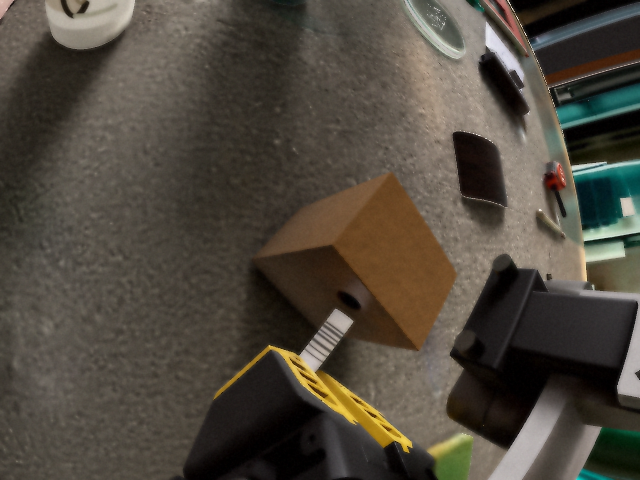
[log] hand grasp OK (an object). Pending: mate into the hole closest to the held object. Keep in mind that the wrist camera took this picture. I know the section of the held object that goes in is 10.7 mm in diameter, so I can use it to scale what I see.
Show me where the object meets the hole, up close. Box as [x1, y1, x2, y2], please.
[240, 260, 370, 390]
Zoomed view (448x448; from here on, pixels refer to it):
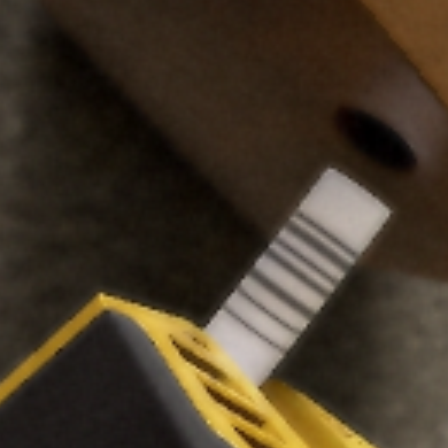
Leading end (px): (359, 190)
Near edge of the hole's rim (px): (385, 123)
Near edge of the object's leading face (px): (361, 187)
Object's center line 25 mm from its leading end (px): (250, 334)
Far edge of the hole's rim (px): (364, 155)
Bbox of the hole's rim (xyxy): [333, 106, 417, 172]
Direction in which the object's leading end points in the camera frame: [0.60, -0.76, 0.23]
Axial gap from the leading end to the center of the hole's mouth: 5.5 mm
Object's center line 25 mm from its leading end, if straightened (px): (254, 334)
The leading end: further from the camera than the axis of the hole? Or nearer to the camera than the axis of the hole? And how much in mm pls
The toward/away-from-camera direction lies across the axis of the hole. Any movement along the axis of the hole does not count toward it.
Further, 4.7 mm
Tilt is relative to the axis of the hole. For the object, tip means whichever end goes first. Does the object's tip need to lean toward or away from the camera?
It needs to lean away from the camera.
